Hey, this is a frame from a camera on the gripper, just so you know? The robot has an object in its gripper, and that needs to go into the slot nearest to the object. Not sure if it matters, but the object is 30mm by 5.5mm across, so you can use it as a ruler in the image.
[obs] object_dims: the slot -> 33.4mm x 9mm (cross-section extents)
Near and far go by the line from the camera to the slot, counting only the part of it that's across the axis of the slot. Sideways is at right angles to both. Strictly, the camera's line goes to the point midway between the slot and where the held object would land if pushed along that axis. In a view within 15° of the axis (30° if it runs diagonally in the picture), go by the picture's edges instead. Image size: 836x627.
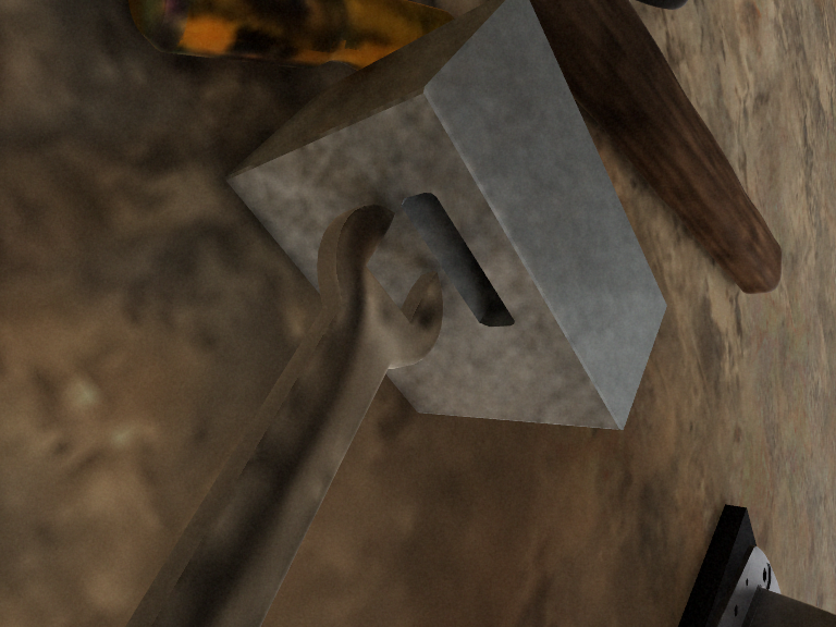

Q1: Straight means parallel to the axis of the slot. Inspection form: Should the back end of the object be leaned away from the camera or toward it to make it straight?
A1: The back end should be leaned 11° away from the camera.
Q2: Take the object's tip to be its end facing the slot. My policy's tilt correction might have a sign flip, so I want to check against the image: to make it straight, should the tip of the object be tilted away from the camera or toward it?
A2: The tip should be tilted toward the camera.
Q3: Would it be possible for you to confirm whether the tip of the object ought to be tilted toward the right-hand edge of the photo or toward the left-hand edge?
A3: It ought to be tilted toward the right-hand edge.
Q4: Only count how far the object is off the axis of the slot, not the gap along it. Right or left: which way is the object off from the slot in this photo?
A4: It's off to the left.
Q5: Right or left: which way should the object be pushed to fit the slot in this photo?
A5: It should be pushed to the right.
